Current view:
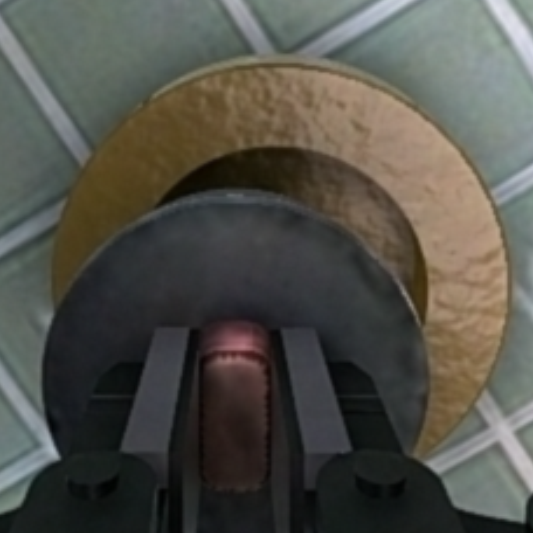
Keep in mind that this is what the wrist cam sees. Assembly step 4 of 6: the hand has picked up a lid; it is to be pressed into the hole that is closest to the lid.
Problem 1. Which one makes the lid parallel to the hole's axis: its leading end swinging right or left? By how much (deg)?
Right, 4°

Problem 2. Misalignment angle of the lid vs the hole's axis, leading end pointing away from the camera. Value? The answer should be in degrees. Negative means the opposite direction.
0

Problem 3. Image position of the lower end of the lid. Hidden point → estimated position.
(235, 338)

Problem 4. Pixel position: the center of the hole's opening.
(277, 292)

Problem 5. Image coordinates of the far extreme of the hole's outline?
(264, 429)

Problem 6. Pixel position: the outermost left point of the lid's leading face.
(80, 326)

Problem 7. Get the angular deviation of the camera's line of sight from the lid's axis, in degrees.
26°

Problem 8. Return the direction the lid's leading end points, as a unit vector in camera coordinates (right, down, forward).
[0.00, -0.16, 0.99]

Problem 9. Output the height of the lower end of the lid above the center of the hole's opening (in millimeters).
23.8 mm

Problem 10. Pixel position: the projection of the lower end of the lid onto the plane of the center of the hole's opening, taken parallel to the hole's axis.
(243, 286)

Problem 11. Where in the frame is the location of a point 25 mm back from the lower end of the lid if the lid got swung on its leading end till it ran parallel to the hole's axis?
(224, 415)
